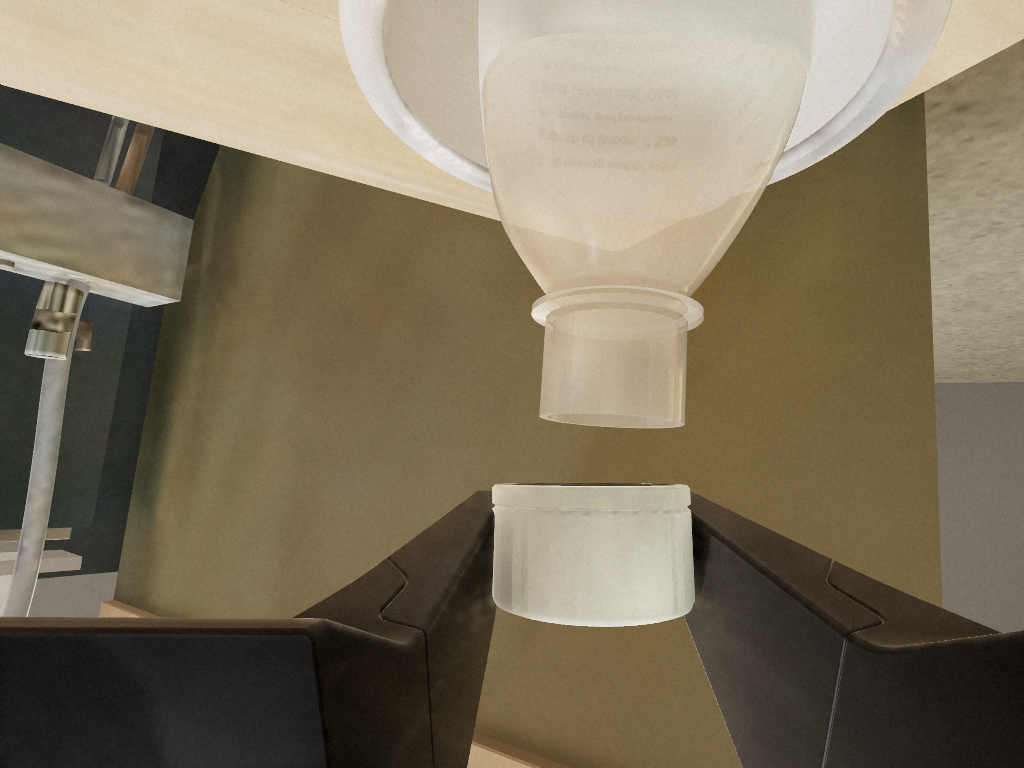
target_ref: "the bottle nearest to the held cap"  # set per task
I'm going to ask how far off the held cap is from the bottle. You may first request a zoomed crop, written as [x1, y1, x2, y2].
[350, 310, 730, 690]
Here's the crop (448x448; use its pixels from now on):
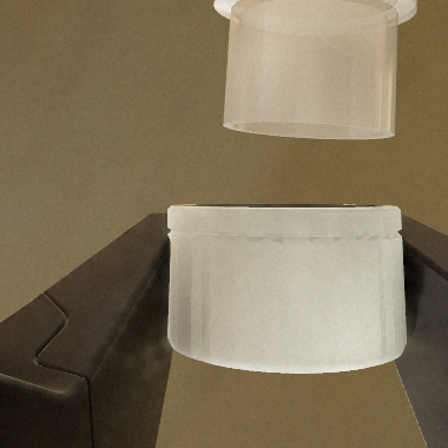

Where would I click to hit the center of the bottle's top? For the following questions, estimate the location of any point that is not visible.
(307, 131)

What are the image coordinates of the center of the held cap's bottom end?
(281, 205)

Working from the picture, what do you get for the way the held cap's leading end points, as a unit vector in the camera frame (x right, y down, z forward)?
[0.00, -0.99, 0.15]

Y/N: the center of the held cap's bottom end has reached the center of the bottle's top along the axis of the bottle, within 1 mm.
no

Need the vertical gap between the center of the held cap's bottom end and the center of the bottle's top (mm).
11.0

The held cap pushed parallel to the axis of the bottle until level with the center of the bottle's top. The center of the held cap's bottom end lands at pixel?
(285, 128)

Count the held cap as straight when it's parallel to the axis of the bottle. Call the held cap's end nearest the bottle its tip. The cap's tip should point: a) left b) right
b

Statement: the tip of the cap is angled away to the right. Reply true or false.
false

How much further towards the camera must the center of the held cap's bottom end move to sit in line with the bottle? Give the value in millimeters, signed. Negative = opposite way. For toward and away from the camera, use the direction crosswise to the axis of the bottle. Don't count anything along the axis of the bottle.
-2.5

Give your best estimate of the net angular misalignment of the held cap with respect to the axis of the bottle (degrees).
4
